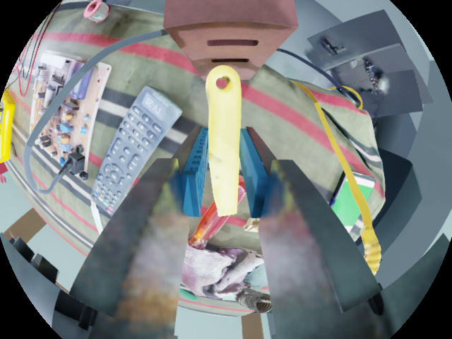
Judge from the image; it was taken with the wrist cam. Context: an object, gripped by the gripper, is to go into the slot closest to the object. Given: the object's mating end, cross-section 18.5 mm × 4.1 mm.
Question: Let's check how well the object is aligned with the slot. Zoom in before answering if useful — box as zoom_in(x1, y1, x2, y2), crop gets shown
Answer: zoom_in(120, 10, 300, 190)
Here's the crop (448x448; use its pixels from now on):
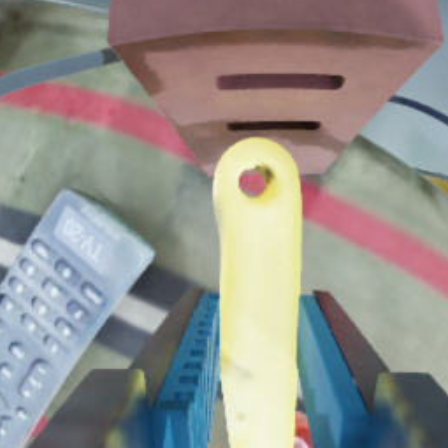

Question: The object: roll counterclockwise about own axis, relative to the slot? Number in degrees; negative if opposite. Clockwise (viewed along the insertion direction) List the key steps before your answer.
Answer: Across its leading end, its midline runs from (235, 137) to (278, 140)
Matched to the slot, that would run from (234, 139) to (280, 138)
So it's rolled about 22° clockwise
So: -22

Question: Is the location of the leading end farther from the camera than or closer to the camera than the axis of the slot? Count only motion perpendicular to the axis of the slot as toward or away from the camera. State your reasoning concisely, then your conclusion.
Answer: Leading end at (257, 138), slot at (274, 125)
Gap along the axis ≈ 5.5 mm
Pushed straight in, it lands at (257, 115)
Its miss has a component of 10.9 px closer to the camera
Scale that way ≈ 1.35 px/mm
Offset = 10.9 / 1.35 = 8.1 mm
So: Closer

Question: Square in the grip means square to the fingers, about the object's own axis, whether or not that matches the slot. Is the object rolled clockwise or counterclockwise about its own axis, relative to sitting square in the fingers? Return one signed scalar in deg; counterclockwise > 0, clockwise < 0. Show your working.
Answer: Across its leading end, its midline runs from (235, 137) to (278, 140)
Square in the fingers, that would run from (234, 139) to (280, 138)
So it's rolled about 21° clockwise
So: -21
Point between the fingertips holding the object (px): (257, 327)
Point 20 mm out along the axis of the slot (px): (276, 207)
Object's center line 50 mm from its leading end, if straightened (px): (264, 368)
